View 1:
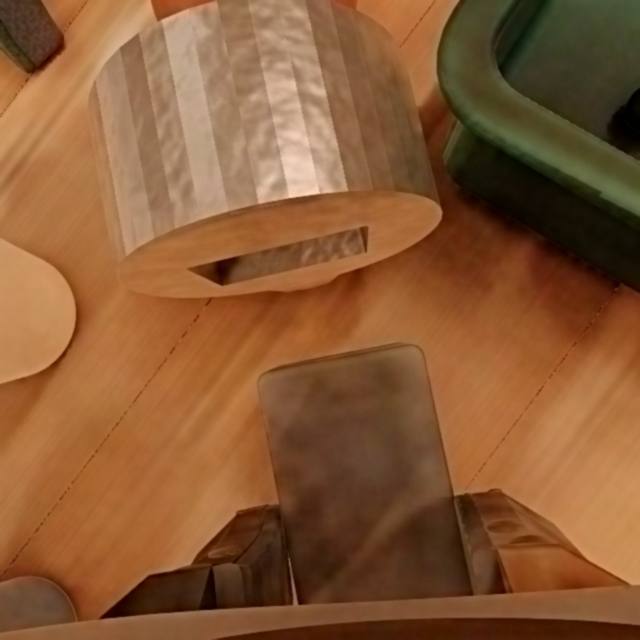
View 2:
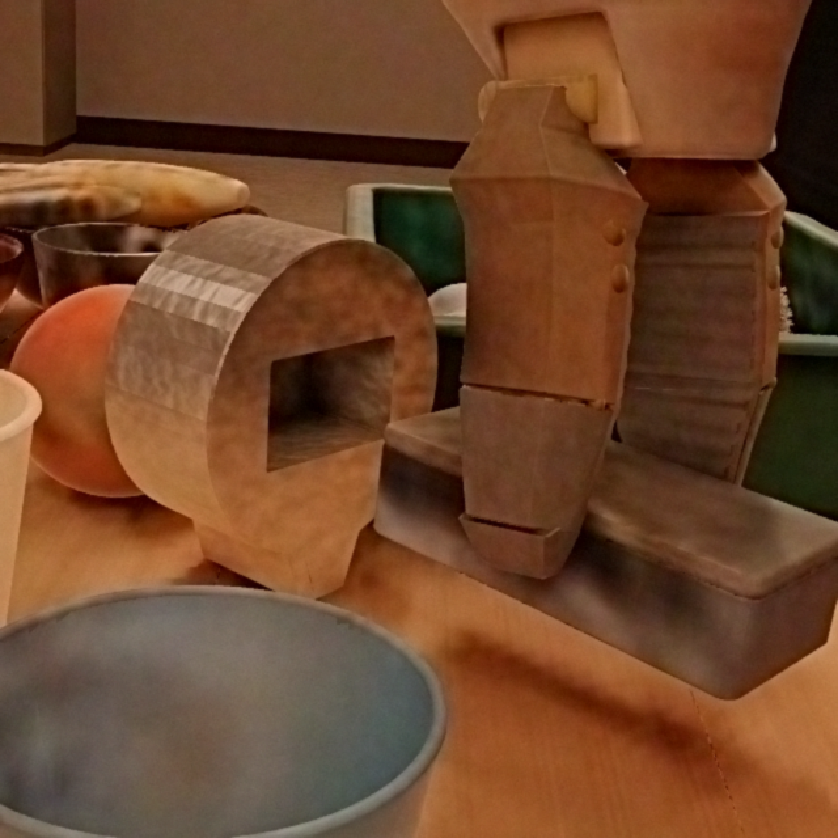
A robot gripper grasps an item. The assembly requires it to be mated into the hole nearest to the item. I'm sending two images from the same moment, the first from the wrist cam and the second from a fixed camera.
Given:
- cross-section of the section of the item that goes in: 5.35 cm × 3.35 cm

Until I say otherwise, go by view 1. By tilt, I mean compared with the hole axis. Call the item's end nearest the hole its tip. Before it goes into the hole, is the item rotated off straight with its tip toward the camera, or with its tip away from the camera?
It's rotated with its tip toward the camera.
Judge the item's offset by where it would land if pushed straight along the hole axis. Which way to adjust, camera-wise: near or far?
Near.
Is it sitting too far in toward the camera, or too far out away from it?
Too far out away from it
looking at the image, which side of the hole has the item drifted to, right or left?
right
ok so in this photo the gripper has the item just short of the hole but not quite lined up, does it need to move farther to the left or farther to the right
farther to the left
